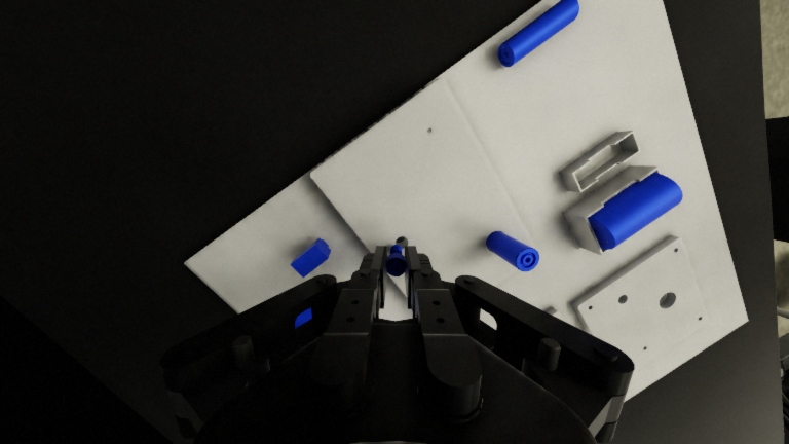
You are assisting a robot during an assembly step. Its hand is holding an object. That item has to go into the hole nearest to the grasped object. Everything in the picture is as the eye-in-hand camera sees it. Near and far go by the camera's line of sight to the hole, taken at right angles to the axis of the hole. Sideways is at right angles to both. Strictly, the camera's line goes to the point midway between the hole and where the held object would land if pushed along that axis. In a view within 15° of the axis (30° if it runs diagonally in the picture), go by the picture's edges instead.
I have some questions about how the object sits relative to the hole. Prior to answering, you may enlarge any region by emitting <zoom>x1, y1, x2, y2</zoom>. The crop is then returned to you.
<zoom>340, 180, 450, 290</zoom>
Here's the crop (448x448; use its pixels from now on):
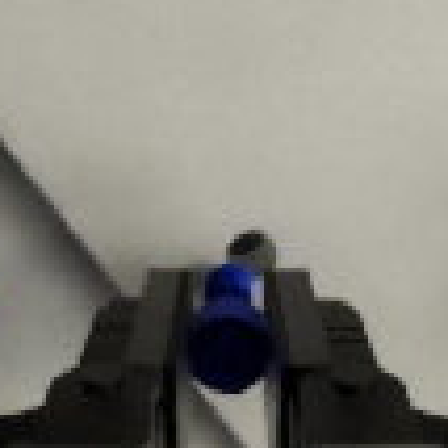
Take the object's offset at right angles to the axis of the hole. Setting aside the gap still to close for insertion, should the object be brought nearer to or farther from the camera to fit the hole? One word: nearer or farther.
nearer
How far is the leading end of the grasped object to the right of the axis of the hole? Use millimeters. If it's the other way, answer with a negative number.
-6
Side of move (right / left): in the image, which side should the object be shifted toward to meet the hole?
Right
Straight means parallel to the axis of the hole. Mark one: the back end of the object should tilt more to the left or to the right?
right
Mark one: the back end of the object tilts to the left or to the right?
left
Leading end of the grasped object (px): (228, 284)
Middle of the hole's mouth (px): (251, 256)
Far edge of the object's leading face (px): (237, 304)
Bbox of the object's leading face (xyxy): [205, 263, 251, 305]
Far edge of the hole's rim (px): (261, 278)
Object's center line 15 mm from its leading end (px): (228, 319)
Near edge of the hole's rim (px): (242, 234)
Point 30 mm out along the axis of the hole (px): (283, 320)
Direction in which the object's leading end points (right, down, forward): [0.01, -0.27, 0.96]
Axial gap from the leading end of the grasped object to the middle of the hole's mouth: 1 mm
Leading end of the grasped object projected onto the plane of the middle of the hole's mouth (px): (228, 283)
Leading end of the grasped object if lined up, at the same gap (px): (252, 257)
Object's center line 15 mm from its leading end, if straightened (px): (241, 316)
